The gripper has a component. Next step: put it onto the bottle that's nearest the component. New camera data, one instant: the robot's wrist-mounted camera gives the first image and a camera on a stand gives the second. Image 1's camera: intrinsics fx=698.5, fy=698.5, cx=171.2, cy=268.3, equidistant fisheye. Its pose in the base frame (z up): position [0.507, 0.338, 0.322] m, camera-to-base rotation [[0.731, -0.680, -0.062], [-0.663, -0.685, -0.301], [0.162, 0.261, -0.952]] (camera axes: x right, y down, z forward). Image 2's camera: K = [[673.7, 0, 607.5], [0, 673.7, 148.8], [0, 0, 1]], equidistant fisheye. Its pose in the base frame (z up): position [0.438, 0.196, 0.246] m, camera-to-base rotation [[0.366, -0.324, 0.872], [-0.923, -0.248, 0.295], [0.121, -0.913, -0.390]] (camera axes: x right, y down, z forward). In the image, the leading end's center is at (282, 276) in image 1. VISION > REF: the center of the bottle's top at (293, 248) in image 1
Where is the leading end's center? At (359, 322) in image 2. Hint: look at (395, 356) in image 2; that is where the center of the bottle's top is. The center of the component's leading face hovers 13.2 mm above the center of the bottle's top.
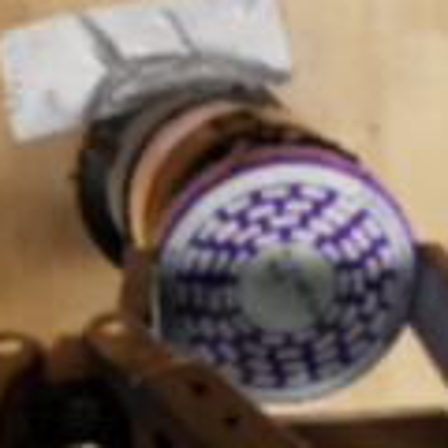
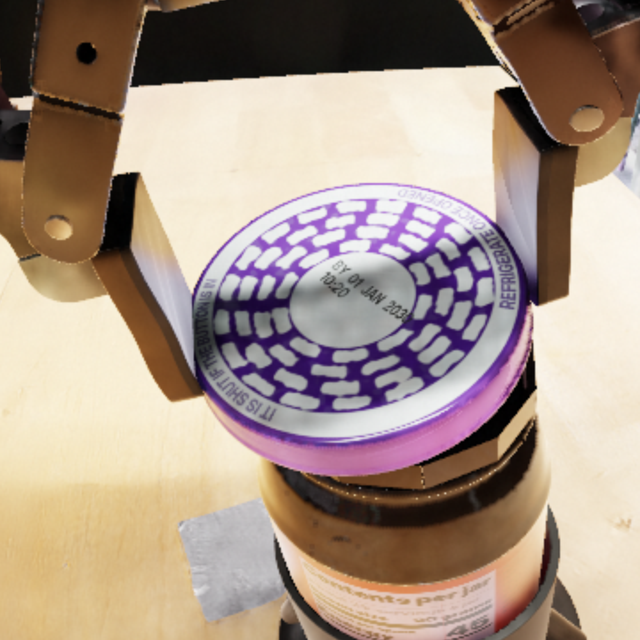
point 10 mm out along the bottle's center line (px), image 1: (306, 258)
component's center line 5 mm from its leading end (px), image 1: (285, 285)
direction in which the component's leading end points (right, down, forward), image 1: [-0.02, -0.41, 0.91]
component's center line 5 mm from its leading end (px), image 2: (354, 304)
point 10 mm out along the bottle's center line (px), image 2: (393, 319)
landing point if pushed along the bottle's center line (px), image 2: (364, 372)
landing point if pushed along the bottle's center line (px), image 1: (266, 263)

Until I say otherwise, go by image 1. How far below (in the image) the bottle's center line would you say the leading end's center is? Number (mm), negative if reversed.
3.6

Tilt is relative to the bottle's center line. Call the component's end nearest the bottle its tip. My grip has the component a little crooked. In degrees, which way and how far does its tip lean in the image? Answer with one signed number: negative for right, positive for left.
-8°

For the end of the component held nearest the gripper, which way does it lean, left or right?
left

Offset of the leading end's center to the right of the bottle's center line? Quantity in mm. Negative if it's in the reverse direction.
-7.3

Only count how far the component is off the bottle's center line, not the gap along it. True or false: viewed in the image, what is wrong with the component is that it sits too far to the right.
False

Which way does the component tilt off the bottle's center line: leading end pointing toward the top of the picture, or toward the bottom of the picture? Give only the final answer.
up

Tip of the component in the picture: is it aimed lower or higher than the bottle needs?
higher
